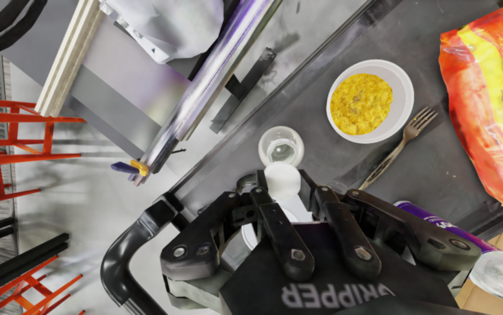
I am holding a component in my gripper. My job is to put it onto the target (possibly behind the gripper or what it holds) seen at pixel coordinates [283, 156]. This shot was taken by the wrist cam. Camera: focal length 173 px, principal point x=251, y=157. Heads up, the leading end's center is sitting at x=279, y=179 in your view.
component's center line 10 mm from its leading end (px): x=281, y=181
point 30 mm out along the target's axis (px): x=286, y=162
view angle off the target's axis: 10°
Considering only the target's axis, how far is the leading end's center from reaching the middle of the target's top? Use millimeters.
Hard to tell when looking along the axis: about 5 to 23 mm. A side view would settle it.
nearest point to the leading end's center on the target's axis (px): x=284, y=159
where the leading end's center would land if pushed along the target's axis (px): x=279, y=174
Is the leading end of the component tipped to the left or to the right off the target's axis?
left
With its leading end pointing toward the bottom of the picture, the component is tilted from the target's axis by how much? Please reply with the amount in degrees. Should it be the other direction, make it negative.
5
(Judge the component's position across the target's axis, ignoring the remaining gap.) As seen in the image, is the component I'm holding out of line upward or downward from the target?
downward
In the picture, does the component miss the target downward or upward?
It misses downward in the picture.
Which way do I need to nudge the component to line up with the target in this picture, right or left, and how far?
Right, 4 mm
